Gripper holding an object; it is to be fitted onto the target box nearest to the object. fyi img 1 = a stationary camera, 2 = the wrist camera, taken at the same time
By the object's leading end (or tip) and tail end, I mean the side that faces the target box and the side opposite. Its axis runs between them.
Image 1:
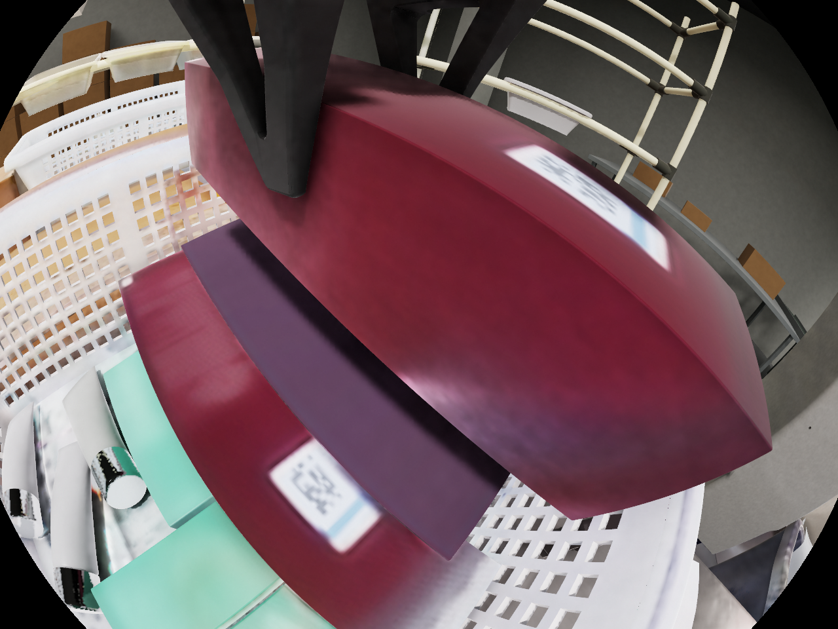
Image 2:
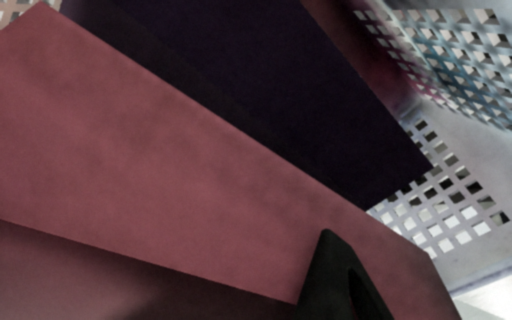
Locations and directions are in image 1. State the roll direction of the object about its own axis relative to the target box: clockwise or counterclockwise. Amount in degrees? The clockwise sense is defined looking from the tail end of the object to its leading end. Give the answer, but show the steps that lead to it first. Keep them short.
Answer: Across its leading end, its midline runs from (233, 144) to (601, 444)
Matched to the target box, that would run from (239, 143) to (598, 452)
So it's rolled about 2° counterclockwise
Final answer: counterclockwise, 2°

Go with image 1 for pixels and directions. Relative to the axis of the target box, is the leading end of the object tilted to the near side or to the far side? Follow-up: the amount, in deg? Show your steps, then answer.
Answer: Leading end at (355, 239)
50 mm back along its center line: (382, 102)
If it were straight, that would be at (382, 99)
The difference has a component of 2.9 px to the near side
At about 0.52 px/mm, that's 2.9 / 0.52 = 5.6 mm
Its tail end leans asin(5.6 / 50) = 6° that way, so its leading end points to the far side
Final answer: far side, 6°

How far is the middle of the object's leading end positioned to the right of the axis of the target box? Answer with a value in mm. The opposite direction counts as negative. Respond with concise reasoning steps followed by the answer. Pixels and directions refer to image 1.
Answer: Leading end at (355, 239), target box at (301, 327)
Gap along the axis ≈ 47.8 mm
Pushed straight on, it lands at (343, 328)
Its miss has a component of 42.2 px right
Scale that way ≈ 2.17 px/mm
Offset = 42.2 / 2.17 = 19.4 mm
Final answer: 19.4
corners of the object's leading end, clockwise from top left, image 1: (188, 160), (276, 134), (620, 388), (570, 520)
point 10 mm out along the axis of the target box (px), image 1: (301, 311)
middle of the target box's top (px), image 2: (236, 155)
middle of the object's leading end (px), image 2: (278, 211)
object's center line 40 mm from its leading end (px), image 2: (291, 299)
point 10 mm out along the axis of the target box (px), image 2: (236, 166)
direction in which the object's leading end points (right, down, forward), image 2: [-0.07, -0.71, 0.70]
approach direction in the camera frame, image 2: [-0.07, -0.63, 0.78]
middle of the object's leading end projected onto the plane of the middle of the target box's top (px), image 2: (268, 150)
